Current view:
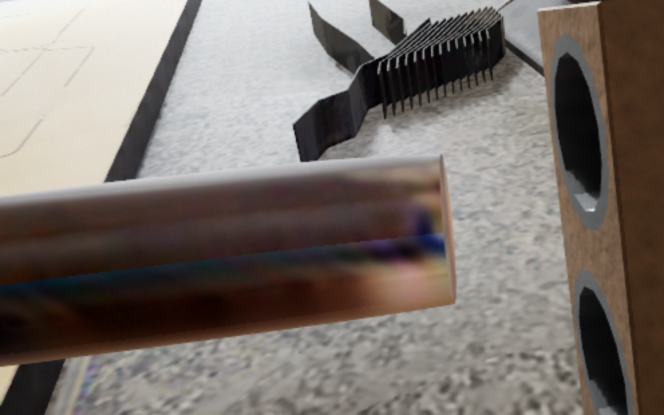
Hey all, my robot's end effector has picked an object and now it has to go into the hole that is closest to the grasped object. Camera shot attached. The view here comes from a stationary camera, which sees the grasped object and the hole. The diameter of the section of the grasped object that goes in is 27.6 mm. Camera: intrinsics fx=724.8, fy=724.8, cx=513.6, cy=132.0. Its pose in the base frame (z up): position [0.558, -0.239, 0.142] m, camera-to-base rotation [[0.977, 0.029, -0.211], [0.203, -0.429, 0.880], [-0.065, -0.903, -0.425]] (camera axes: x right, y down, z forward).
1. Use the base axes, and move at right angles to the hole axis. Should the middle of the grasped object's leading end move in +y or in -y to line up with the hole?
+y
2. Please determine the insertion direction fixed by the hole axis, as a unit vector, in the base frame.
[0.91, 0.41, 0.00]
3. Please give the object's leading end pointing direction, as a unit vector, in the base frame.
[0.95, 0.30, 0.00]
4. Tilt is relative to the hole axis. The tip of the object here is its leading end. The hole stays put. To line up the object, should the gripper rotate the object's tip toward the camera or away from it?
Rotate the tip 6° away from the camera.
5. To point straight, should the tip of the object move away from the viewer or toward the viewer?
away
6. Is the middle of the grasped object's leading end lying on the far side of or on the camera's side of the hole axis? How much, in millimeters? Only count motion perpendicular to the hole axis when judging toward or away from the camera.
Camera's side, 2.9 mm
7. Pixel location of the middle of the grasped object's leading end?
(450, 227)
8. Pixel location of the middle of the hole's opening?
(575, 132)
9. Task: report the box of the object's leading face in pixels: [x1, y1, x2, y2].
[442, 153, 458, 302]
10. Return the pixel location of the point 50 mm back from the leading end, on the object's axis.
(149, 260)
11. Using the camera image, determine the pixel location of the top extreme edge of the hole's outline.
(562, 53)
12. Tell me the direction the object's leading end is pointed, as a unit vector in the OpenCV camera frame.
[0.99, -0.10, 0.07]
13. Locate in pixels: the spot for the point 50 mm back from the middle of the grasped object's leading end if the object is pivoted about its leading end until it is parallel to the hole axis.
(139, 280)
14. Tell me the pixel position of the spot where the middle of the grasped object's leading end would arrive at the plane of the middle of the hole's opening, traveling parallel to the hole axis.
(592, 202)
